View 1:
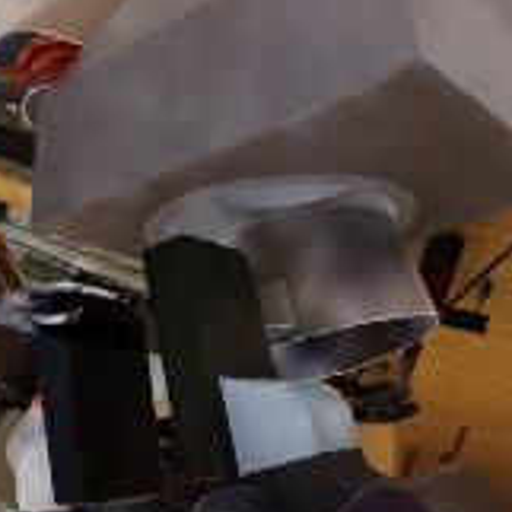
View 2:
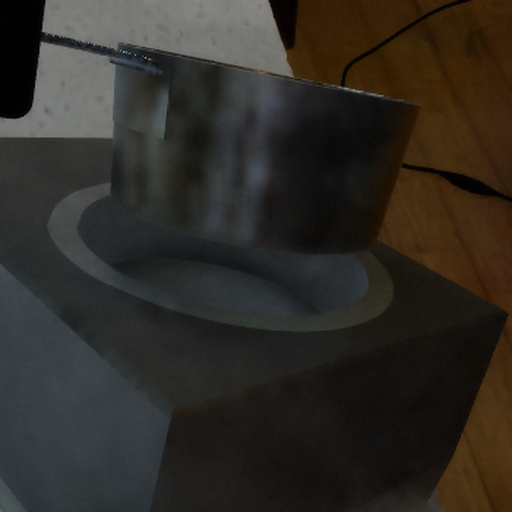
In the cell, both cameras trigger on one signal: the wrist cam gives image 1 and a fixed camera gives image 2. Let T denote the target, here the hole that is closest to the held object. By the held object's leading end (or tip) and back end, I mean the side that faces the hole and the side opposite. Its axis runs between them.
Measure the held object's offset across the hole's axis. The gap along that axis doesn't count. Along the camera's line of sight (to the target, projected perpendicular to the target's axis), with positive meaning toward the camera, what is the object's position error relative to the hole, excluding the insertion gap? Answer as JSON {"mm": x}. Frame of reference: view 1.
{"mm": -2.6}

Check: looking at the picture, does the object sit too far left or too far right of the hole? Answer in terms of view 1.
Too far right

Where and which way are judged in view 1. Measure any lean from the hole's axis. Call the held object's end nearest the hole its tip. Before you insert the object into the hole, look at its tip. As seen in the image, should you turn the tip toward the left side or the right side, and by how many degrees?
The right side, 9 degrees

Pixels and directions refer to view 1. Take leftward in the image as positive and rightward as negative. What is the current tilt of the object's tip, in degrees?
9°
